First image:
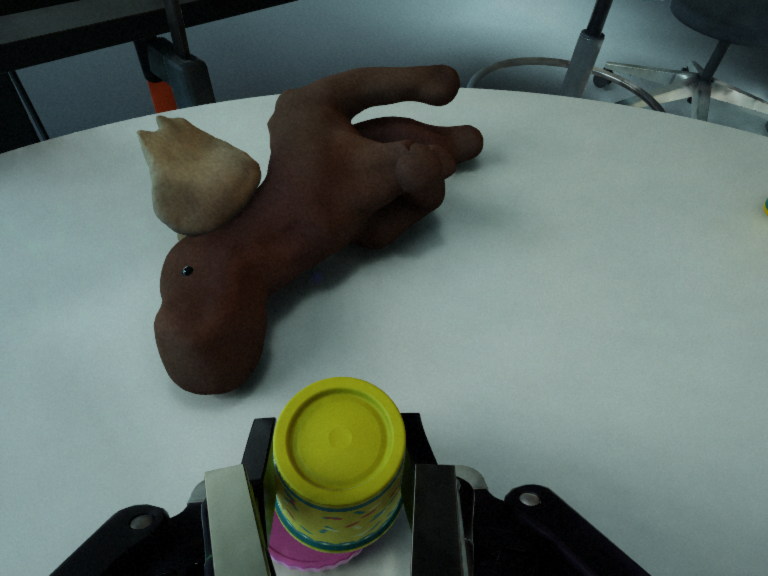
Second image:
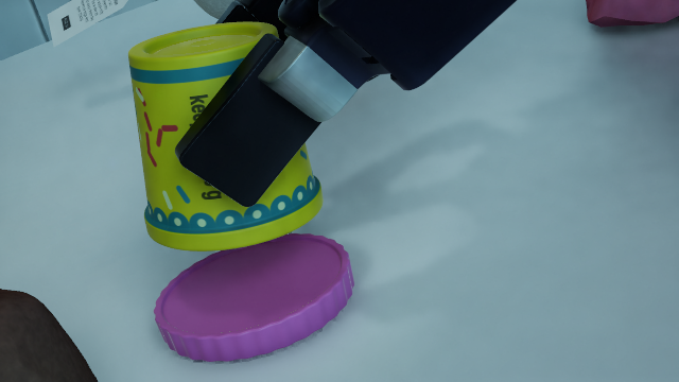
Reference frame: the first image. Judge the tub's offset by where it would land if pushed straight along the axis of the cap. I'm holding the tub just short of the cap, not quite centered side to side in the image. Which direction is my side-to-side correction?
Leftward.
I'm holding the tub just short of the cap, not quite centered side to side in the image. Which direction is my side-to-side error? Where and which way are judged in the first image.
Rightward.
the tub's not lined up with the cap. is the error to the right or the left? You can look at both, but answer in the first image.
to the right
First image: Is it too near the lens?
Yes
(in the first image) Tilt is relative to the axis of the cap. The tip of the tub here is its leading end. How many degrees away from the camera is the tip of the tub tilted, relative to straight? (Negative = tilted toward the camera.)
6.6°
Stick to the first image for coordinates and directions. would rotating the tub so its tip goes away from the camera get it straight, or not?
no
